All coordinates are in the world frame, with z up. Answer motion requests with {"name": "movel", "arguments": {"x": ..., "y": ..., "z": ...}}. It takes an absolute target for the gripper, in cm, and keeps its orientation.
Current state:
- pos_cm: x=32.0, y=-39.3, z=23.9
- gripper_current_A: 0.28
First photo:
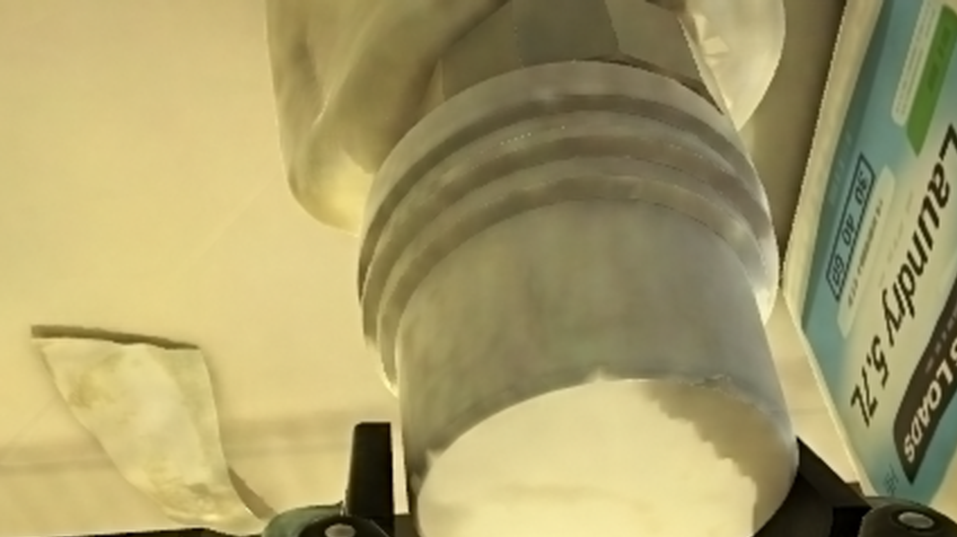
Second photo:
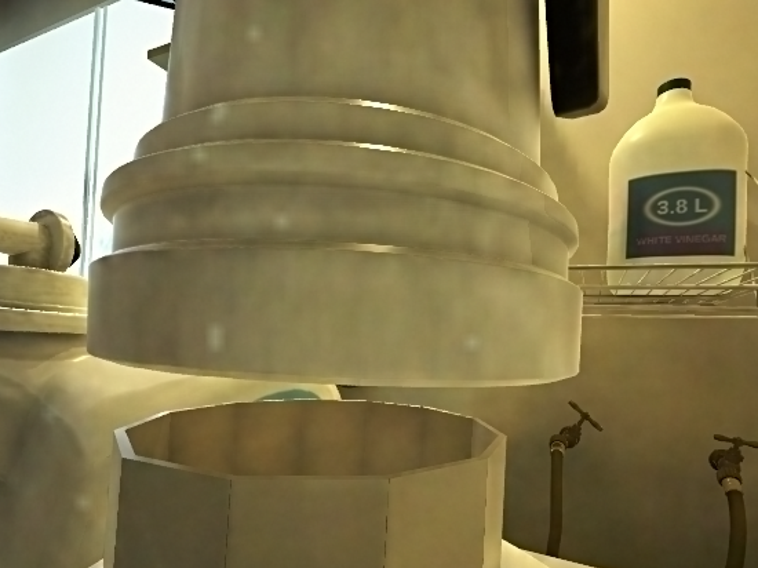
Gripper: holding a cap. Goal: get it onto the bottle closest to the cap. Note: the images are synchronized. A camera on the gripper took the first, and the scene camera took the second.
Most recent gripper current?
0.28 A
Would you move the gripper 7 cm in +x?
{"name": "movel", "arguments": {"x": 39.0, "y": -39.3, "z": 23.9}}
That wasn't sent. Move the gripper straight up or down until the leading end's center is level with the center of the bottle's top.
{"name": "movel", "arguments": {"x": 32.0, "y": -39.3, "z": 22.8}}
